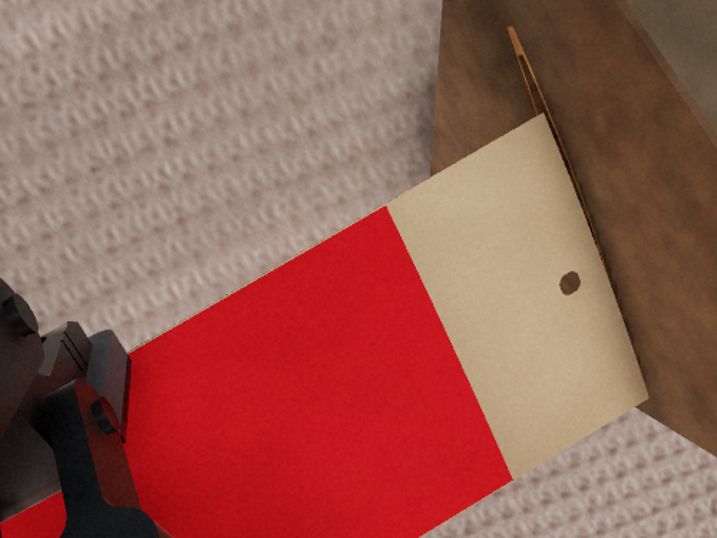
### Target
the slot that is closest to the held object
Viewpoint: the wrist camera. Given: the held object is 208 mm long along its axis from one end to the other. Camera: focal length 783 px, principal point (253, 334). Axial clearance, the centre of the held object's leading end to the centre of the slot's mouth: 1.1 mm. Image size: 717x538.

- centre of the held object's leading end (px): (602, 265)
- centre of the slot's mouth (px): (582, 222)
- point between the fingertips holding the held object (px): (171, 516)
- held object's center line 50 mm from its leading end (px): (397, 386)
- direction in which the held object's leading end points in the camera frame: [0.86, -0.50, 0.06]
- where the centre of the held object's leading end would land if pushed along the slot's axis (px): (607, 262)
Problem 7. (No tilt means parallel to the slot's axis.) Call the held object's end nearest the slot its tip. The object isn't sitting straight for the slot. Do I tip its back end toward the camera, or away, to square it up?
Away
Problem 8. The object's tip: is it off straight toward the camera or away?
Away, by 3°.
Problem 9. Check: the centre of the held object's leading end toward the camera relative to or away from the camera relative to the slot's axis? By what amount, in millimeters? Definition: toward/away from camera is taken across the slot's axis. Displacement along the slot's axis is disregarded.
toward, 1 mm
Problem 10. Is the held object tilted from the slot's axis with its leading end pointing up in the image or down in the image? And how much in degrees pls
up, 2 degrees
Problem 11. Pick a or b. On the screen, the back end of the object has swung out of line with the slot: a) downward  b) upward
a
